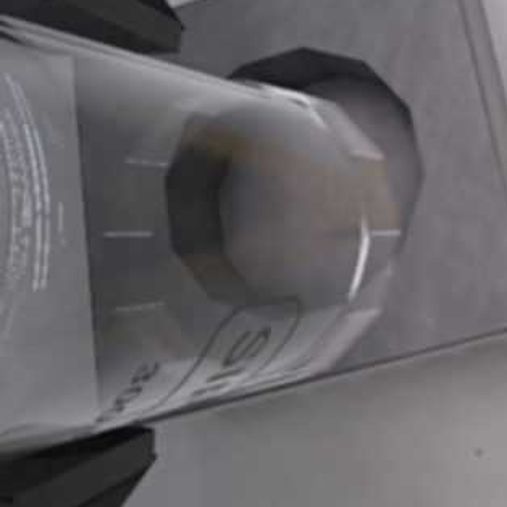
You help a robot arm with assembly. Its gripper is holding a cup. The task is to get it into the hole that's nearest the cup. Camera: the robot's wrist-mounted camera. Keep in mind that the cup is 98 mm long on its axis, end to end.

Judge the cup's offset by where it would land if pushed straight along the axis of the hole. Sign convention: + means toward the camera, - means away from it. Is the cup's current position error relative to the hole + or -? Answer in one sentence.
The error is +.
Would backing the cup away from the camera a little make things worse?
No
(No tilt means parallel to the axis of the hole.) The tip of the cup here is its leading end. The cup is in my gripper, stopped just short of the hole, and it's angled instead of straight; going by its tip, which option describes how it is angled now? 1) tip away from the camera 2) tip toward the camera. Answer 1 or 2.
2
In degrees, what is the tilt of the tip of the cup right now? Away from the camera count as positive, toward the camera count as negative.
-5°
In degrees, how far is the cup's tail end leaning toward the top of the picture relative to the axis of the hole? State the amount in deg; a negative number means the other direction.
-8
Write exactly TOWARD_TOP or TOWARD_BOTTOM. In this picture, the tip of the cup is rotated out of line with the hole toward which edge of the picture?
TOWARD_TOP
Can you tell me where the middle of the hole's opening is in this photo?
(289, 178)
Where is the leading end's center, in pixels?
(269, 233)
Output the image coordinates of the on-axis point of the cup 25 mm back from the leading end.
(204, 233)
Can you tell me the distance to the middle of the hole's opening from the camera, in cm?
22.1 cm
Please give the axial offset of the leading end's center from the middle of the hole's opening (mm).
8
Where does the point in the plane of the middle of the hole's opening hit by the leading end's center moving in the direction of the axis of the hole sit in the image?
(284, 236)
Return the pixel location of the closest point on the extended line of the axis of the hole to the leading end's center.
(275, 172)
